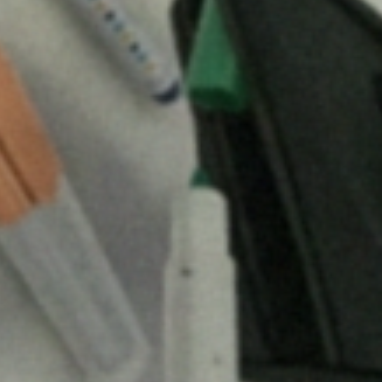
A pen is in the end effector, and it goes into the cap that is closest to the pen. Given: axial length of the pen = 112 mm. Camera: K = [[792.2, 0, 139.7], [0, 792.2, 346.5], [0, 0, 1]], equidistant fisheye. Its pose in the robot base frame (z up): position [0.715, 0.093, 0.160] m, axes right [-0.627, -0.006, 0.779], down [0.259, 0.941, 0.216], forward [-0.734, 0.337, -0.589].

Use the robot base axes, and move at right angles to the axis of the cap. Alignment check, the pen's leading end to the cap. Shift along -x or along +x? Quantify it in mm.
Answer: +x, 1.3 mm
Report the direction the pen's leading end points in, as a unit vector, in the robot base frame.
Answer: [-0.46, -0.81, -0.36]
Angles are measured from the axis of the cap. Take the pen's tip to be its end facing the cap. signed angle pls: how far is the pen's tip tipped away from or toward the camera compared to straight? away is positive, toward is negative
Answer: +14°
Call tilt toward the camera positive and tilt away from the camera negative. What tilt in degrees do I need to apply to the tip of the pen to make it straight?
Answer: +14°
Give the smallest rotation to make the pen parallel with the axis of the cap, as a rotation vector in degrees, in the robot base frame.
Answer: [-16, 8, 4]
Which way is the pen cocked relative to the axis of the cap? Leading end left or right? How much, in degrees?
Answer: left, 13°
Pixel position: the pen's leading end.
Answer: [198, 168]
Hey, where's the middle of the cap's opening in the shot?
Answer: [214, 98]
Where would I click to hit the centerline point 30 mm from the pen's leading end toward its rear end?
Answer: [201, 324]
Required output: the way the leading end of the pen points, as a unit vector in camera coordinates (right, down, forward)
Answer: [0.01, -0.96, 0.28]
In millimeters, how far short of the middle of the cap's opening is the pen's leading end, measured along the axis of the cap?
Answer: 13.6 mm
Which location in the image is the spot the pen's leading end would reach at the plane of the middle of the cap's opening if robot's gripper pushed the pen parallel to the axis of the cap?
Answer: [215, 101]
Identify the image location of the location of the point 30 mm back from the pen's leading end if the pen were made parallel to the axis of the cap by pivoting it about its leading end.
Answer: [160, 327]
